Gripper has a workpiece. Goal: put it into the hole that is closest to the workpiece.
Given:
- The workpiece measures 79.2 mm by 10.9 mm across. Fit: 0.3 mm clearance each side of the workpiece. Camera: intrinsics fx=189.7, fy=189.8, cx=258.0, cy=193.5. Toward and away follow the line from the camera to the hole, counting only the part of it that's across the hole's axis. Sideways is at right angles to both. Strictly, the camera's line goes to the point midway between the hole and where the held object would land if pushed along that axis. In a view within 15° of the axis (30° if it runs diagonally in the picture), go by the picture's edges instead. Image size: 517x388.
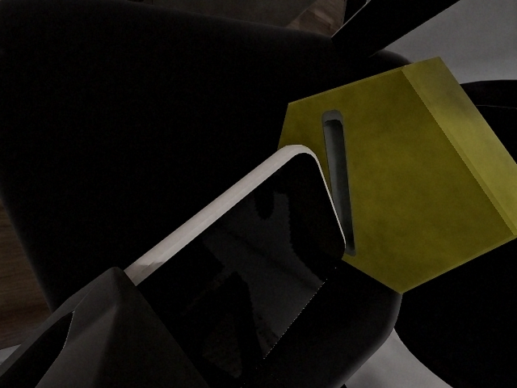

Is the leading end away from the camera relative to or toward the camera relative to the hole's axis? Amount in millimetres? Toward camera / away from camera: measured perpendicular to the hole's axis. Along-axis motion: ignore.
0 mm

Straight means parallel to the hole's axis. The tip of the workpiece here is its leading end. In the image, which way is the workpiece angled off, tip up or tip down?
Tip up

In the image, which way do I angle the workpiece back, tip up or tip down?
Tip down

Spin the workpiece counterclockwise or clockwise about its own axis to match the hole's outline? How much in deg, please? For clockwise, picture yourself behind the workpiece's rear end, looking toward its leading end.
counterclockwise, 0.8 degrees

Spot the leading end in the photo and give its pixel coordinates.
(327, 200)

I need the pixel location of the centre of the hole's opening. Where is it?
(340, 193)

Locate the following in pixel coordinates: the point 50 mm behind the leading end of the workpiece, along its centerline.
(261, 269)

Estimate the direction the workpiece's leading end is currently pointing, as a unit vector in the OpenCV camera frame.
[0.72, -0.61, 0.33]

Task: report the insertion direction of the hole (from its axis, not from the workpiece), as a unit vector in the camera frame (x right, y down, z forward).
[0.84, -0.40, 0.38]

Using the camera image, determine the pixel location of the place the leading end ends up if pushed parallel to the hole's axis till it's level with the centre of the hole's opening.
(340, 192)
